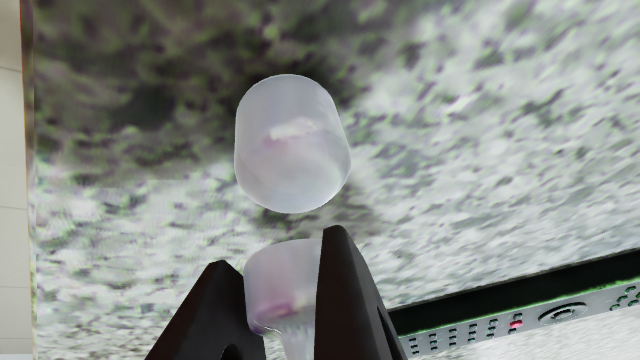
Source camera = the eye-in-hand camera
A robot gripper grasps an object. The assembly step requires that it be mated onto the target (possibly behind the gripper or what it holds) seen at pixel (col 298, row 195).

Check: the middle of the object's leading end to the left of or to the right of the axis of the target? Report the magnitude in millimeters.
Left, 2.1 mm
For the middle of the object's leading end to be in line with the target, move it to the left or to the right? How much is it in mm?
Right, 2.1 mm
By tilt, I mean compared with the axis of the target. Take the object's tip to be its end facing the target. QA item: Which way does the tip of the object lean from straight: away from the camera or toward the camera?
The tip leans 6.9° toward the camera.
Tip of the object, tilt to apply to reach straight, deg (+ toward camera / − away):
-6.9°
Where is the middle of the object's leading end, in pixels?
(297, 260)
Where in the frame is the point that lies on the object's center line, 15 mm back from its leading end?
(306, 333)
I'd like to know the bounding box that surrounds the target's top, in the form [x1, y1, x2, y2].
[262, 172, 332, 216]
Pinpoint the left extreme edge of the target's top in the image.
(262, 200)
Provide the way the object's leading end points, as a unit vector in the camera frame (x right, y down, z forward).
[-0.15, -0.83, 0.54]
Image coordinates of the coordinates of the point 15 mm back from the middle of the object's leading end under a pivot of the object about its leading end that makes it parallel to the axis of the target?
(306, 330)
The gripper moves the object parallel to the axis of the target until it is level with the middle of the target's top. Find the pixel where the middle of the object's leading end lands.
(289, 196)
